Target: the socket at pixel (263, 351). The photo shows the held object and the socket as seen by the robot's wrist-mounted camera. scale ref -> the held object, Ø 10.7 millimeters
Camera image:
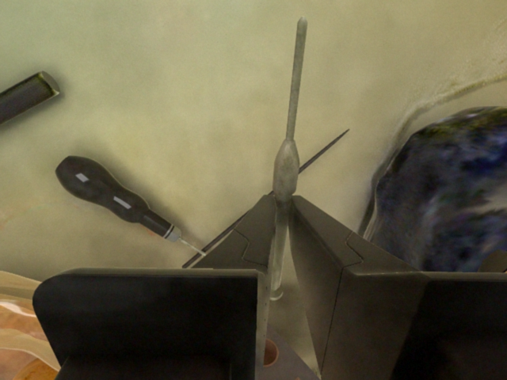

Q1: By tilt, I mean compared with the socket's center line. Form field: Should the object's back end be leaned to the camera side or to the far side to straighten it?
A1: The back end should be leaned 15.6° to the far side.
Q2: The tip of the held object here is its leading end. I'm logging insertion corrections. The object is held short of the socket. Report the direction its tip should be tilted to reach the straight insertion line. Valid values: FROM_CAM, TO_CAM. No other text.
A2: TO_CAM
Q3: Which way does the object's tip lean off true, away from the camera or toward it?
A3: Away
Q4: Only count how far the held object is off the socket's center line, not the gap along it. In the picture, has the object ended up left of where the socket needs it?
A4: No
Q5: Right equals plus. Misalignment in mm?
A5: 1.5 mm
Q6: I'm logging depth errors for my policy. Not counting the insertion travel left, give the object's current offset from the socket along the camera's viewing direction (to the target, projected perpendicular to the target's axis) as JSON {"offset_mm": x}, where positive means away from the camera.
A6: {"offset_mm": 12.7}
